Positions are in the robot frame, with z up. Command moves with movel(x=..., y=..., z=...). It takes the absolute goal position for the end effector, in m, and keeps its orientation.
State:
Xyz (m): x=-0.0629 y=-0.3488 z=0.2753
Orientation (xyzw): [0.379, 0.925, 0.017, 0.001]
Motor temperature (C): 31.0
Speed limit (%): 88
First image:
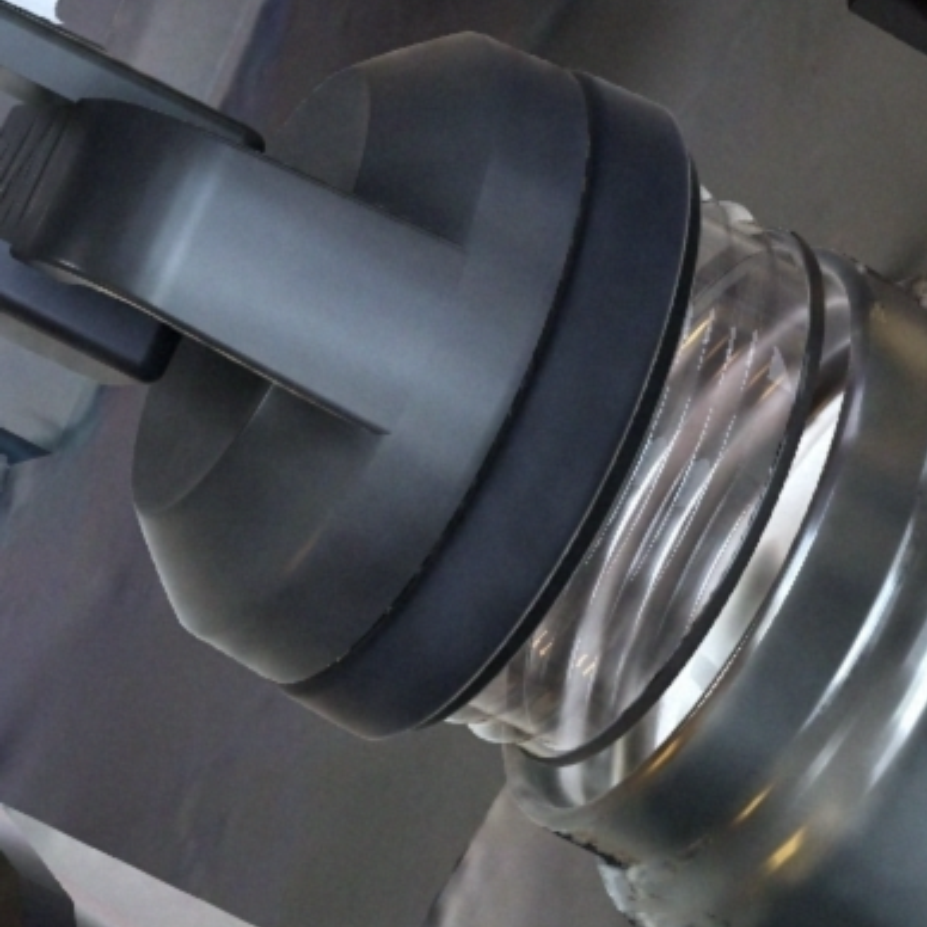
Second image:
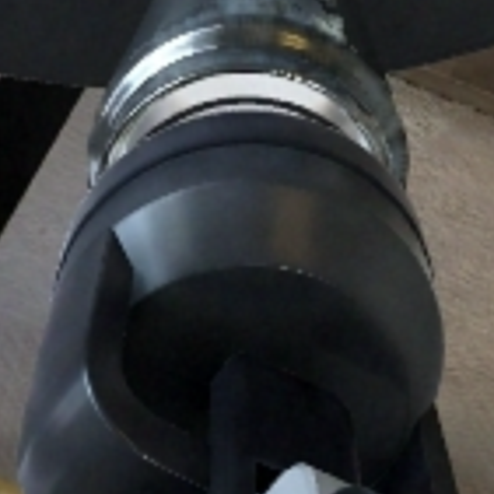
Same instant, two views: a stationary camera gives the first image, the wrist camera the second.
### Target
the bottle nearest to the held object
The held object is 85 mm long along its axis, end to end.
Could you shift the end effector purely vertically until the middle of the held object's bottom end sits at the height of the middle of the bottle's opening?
movel(x=-0.0629, y=-0.3488, z=0.2738)
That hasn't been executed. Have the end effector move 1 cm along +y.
movel(x=-0.0629, y=-0.3388, z=0.2753)
